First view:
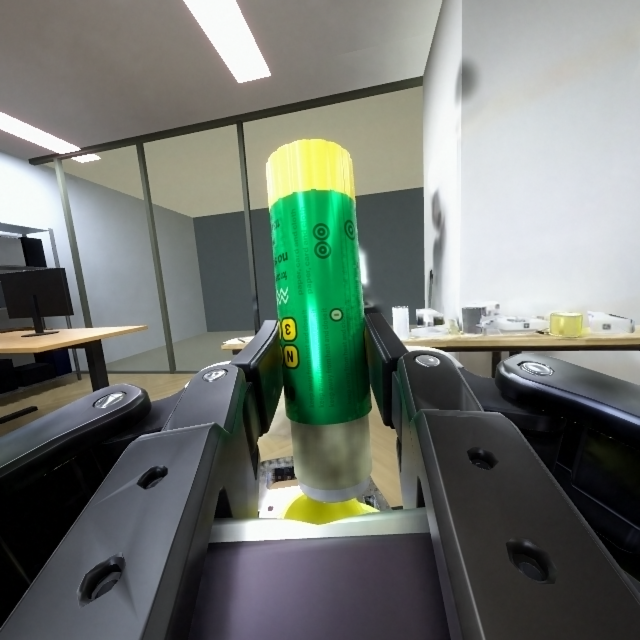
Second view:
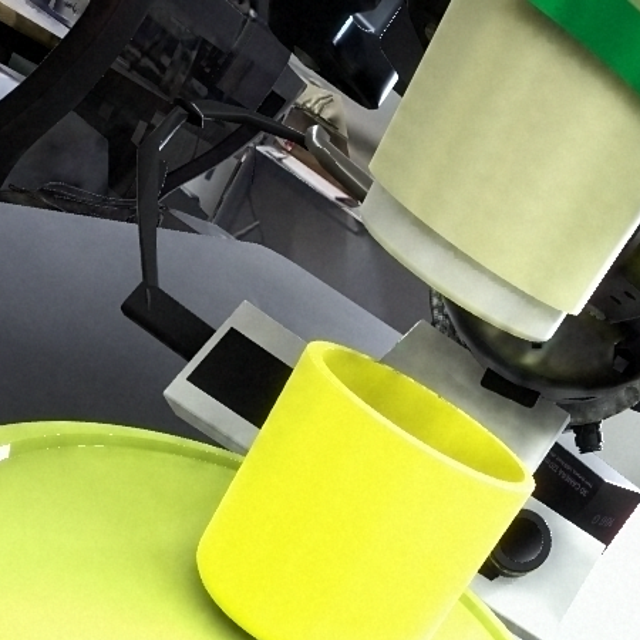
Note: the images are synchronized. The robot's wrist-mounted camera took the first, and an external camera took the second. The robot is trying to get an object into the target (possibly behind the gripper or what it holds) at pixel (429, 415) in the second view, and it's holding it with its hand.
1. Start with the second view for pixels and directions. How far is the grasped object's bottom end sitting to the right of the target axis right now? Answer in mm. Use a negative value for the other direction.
-5.2
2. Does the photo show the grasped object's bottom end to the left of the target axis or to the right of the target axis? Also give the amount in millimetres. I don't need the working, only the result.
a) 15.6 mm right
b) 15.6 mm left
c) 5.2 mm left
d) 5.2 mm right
c
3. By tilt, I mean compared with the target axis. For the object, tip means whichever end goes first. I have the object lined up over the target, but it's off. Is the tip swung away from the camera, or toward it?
Away from the camera.
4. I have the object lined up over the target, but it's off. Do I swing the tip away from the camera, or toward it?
Toward the camera.
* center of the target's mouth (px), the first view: (322, 519)
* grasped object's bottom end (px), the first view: (334, 479)
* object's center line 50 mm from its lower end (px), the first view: (322, 336)
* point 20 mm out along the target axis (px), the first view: (318, 468)
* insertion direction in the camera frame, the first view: [0.07, 0.99, 0.13]
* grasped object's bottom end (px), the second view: (457, 279)
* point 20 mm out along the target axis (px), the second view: (519, 269)
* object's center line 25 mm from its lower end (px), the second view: (583, 65)
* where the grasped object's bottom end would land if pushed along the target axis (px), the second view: (391, 390)
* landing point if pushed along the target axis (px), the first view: (336, 518)
